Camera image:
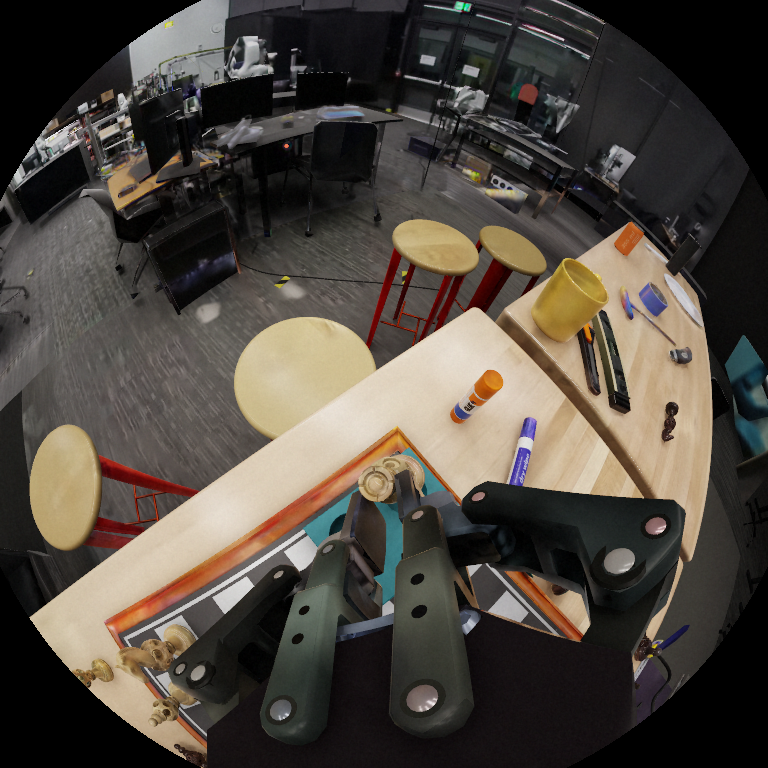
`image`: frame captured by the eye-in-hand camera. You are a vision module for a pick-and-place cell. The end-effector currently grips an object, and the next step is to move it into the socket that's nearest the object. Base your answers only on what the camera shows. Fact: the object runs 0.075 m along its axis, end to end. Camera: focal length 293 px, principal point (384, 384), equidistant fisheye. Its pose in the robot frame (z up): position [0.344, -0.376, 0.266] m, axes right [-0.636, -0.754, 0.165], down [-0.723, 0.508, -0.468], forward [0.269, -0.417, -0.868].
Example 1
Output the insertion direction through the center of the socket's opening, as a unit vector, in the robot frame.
[0.00, 0.00, -1.00]
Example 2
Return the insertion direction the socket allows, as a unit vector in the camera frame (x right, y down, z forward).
[-0.16, 0.47, 0.87]
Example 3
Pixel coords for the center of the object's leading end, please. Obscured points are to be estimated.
(402, 477)
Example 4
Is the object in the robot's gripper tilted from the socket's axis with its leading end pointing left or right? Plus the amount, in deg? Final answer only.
Right, 21 deg
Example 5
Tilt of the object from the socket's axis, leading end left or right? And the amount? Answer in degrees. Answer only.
Right, 21 deg
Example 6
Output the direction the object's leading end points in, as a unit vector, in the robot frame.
[-0.09, -0.41, -0.91]
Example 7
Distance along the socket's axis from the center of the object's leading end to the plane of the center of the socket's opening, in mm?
Can't tell exactly from this far: roughly 5 to 28 mm. A closer look would settle it.
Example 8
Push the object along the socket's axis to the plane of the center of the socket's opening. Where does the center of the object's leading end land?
(395, 482)
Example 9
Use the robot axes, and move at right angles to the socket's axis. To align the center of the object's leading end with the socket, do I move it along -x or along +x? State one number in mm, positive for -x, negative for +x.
10.4
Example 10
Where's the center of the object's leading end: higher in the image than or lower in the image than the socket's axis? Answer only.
Higher
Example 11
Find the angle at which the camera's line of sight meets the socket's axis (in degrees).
15 deg
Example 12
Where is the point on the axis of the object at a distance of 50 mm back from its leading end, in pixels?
(386, 479)
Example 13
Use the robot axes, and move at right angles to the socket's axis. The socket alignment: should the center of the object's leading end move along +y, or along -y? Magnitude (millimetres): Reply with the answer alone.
-y, 1.0 mm
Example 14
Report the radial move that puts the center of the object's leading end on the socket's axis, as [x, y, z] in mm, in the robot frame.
[-10.4, -1.0, 0.0]
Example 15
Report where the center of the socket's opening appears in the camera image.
(405, 492)
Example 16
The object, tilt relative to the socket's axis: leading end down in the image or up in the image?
Up
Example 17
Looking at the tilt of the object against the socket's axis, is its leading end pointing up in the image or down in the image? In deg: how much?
Up, 11 deg
